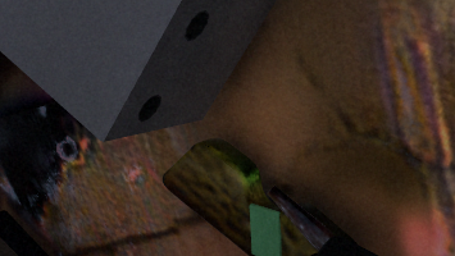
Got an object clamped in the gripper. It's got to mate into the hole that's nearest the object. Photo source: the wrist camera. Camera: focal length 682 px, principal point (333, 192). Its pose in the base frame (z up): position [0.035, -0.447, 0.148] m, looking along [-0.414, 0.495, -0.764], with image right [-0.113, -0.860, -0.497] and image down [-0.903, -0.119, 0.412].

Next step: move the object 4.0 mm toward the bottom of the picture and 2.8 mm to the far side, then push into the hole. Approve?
No. Swing the object's tail end 3° toward the top of the picture and 11° to the near side, pivoting on its leading end. Then make that move, and guide it straight in.
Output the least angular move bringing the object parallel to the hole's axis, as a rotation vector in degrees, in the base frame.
[-5, 4, 10]
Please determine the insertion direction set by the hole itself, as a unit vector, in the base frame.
[0.61, 0.80, 0.00]
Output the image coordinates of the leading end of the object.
(270, 189)
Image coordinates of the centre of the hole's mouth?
(149, 108)
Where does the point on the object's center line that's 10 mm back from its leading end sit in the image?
(303, 221)
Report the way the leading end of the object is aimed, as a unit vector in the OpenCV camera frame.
[-0.72, -0.69, -0.04]
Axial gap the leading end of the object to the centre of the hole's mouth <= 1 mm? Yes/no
No
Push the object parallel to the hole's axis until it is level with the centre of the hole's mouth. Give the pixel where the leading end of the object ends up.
(157, 91)
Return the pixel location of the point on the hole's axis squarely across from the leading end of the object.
(260, 204)
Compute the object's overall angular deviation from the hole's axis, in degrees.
11
